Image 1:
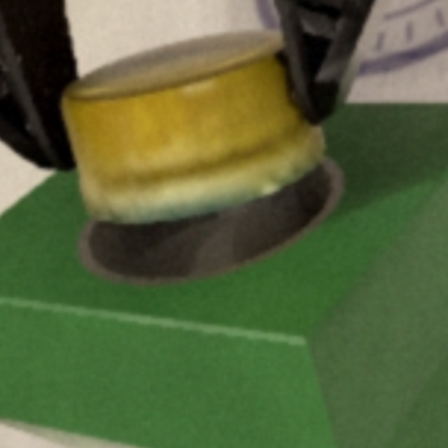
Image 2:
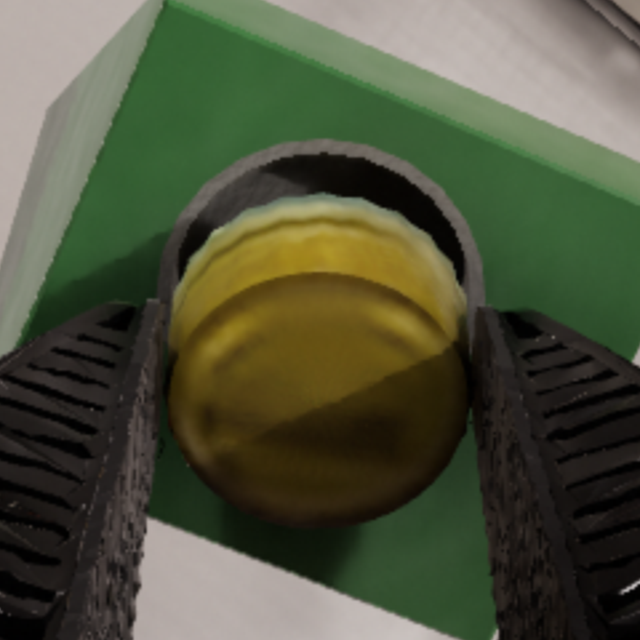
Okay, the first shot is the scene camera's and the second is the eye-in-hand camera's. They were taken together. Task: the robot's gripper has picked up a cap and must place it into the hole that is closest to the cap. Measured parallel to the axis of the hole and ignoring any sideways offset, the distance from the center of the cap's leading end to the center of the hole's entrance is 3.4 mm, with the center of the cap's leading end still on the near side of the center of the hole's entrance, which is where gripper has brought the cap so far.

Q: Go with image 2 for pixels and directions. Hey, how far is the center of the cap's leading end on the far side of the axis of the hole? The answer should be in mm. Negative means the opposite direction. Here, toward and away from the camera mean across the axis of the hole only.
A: +1.7
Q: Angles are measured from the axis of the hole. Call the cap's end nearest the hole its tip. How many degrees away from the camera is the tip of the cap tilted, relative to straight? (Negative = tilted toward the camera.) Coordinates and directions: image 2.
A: -8.9°
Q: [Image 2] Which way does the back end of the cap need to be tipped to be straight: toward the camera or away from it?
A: The back end needs to be tipped toward the camera.
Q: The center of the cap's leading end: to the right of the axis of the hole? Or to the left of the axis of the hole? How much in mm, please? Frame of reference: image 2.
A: Left, 0.1 mm
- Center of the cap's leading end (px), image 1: (204, 176)
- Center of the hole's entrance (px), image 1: (208, 209)
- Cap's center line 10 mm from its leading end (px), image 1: (183, 93)
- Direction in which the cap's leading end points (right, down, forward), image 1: [0.24, 0.94, 0.24]
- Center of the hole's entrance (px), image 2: (321, 297)
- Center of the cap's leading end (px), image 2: (319, 327)
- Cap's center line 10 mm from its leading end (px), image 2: (318, 383)
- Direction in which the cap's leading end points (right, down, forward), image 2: [-0.02, -0.37, 0.93]
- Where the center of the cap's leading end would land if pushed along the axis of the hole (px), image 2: (319, 314)
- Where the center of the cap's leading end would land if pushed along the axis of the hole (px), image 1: (212, 202)
